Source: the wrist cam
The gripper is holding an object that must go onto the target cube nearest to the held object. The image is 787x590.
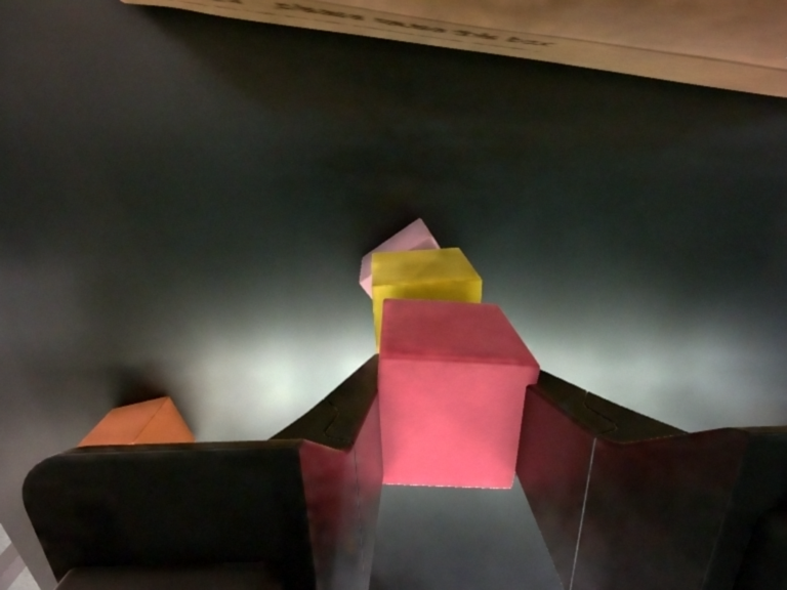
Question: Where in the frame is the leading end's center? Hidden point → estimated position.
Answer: (434, 352)

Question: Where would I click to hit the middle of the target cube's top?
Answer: (427, 330)

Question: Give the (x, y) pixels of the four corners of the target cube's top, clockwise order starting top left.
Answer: (370, 285), (483, 278), (478, 371), (378, 378)

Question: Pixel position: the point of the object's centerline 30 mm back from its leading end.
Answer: (447, 415)

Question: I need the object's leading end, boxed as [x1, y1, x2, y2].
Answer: [376, 295, 499, 402]

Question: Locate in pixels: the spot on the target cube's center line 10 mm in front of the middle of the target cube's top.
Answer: (432, 346)

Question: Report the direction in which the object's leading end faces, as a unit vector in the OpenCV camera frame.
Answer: [0.00, -0.36, 0.93]

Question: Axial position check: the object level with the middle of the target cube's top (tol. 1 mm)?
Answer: No

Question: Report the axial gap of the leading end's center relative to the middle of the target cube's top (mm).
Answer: 6 mm

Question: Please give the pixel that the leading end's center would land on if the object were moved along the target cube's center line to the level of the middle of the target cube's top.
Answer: (431, 341)

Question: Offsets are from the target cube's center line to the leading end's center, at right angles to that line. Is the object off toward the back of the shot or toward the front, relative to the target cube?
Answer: Toward the back

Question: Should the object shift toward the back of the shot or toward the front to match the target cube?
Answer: Toward the front

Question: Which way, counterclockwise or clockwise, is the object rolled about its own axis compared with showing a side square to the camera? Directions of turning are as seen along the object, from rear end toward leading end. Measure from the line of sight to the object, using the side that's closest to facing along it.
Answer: Clockwise

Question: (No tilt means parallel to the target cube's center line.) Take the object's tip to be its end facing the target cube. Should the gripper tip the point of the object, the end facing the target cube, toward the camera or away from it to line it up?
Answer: Toward the camera

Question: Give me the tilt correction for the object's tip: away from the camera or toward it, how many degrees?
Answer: Toward the camera, 3°

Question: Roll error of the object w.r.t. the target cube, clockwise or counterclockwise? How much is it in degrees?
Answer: Clockwise, 7 degrees

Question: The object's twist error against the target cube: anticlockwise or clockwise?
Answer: The twist error is clockwise.
